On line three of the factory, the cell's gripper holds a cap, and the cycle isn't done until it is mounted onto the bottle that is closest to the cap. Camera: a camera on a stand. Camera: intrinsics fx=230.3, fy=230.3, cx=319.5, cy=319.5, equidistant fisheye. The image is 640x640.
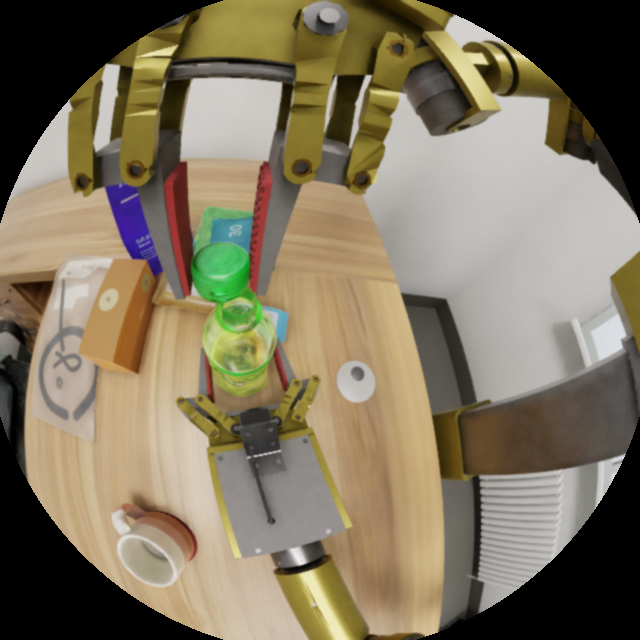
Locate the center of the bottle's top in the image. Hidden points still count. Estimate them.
[238, 300]
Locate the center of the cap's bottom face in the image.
[221, 282]
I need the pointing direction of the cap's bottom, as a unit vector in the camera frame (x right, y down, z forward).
[-0.26, 0.60, 0.76]
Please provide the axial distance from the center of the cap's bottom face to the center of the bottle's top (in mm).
24.1 mm
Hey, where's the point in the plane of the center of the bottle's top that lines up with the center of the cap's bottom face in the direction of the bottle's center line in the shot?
[224, 305]
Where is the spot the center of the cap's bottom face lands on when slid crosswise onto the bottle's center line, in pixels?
[238, 277]
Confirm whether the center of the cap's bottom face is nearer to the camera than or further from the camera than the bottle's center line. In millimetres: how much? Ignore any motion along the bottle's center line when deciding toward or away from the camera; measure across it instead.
nearer, 2.9 mm
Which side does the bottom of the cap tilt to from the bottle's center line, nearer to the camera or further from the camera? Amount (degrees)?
nearer, 10°
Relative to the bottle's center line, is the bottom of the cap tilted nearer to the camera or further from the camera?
nearer
